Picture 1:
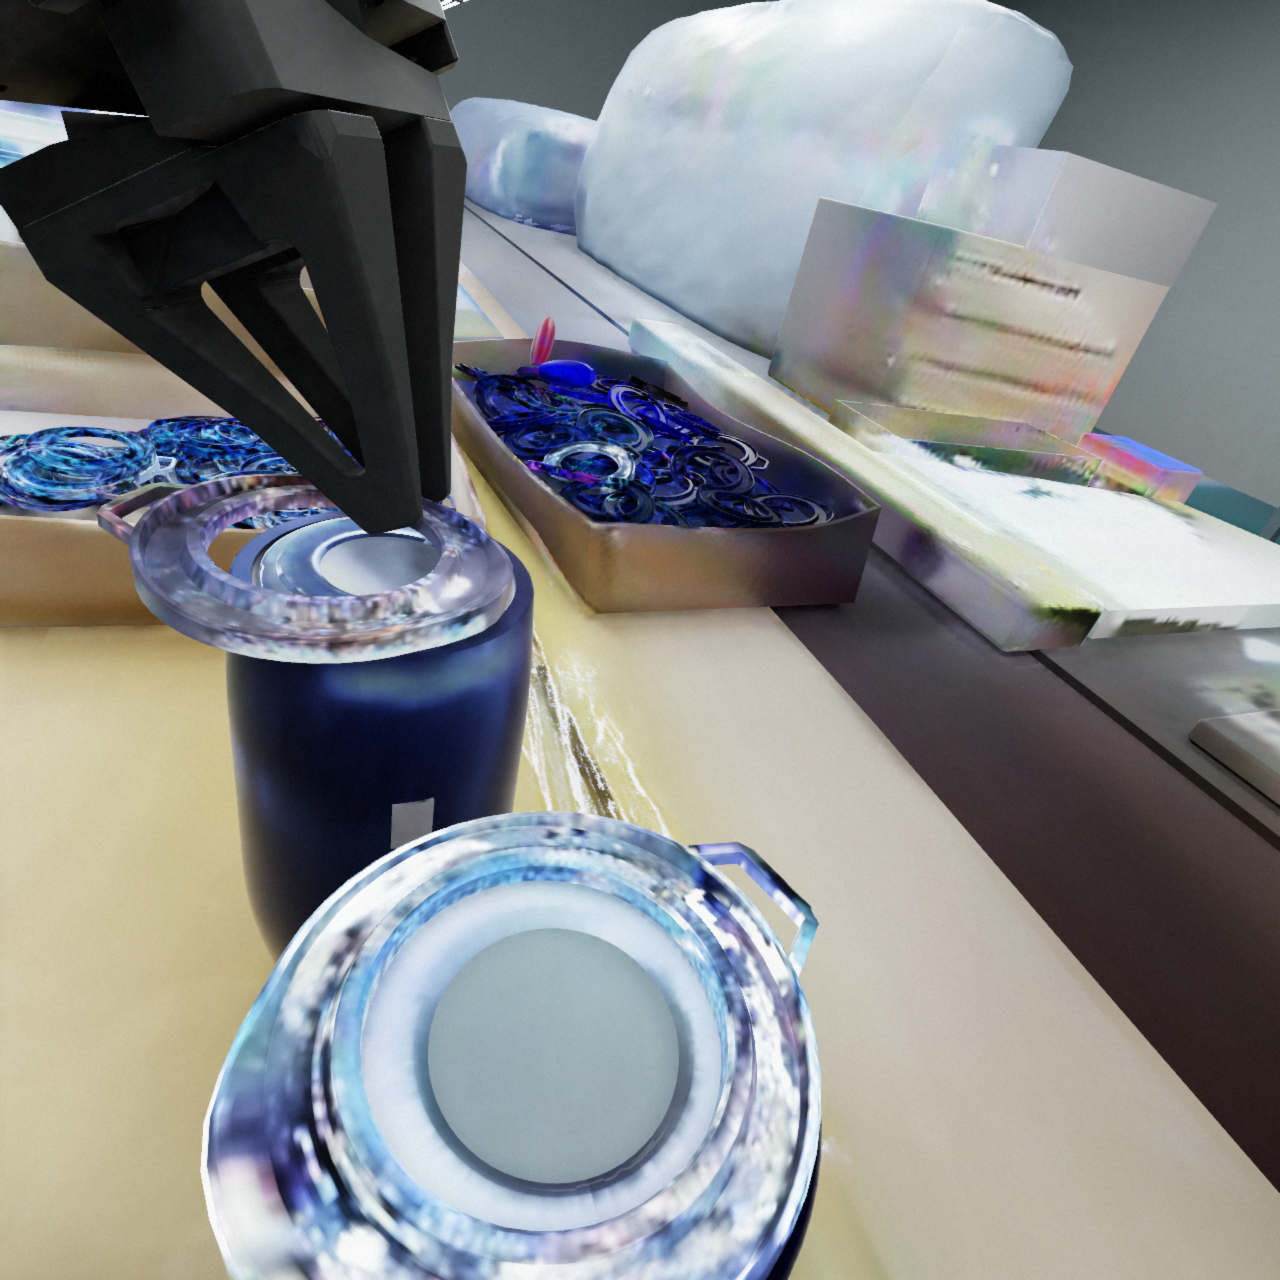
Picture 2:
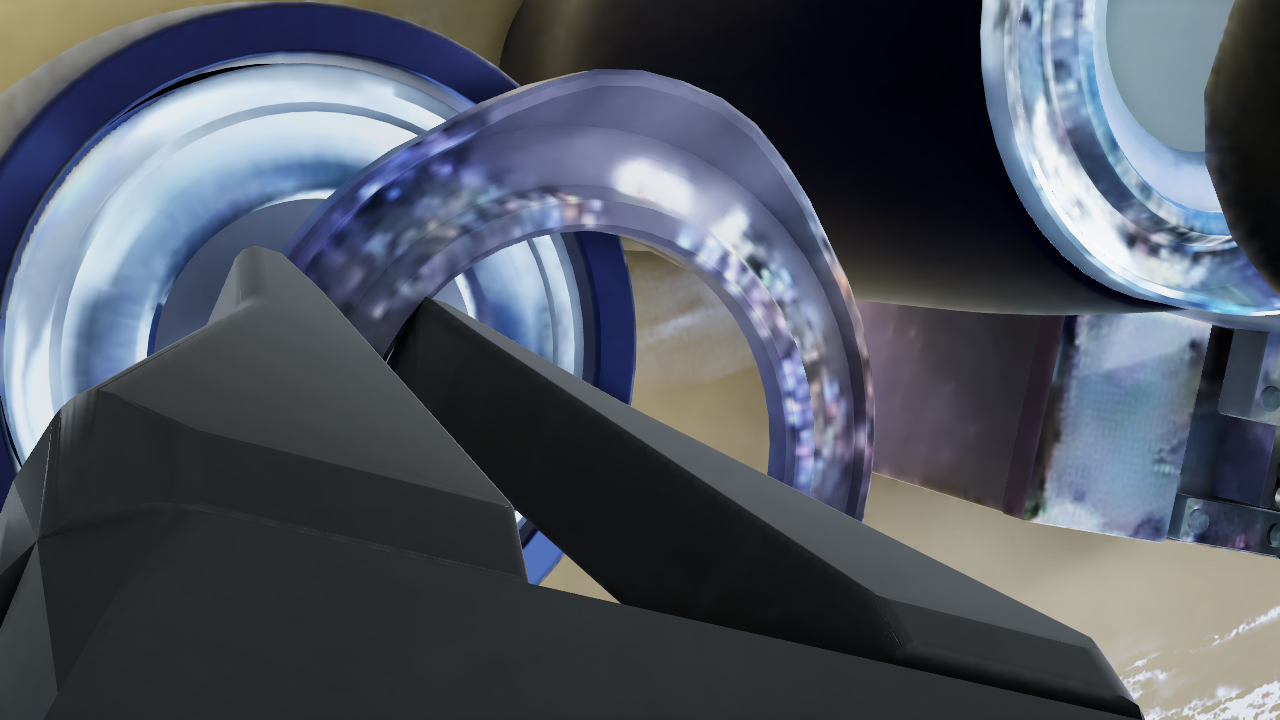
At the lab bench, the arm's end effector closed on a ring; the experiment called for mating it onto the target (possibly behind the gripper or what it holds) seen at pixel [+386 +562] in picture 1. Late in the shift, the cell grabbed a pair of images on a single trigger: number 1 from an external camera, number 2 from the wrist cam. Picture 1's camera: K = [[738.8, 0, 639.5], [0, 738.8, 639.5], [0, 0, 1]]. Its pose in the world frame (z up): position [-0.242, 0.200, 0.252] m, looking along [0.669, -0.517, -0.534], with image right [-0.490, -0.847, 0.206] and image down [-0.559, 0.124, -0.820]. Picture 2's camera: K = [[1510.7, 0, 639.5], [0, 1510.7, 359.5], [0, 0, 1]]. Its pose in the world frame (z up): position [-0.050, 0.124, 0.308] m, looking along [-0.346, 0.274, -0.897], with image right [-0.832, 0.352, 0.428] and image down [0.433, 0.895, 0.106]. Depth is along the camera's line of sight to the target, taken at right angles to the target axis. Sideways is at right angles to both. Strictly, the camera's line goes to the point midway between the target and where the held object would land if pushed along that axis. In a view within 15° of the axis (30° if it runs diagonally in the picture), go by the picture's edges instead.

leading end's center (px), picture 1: (319, 564)
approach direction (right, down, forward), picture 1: [-0.21, 0.82, 0.53]
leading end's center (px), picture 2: (563, 474)
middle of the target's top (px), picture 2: (329, 371)
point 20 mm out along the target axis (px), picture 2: (384, 396)
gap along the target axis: 10 mm
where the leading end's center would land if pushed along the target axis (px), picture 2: (529, 458)
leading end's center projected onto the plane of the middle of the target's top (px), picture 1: (321, 602)
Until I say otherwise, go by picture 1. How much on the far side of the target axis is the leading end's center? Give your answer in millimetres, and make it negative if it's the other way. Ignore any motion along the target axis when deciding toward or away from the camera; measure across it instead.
-19
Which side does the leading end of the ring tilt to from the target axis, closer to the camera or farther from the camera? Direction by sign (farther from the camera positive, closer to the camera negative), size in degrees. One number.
0
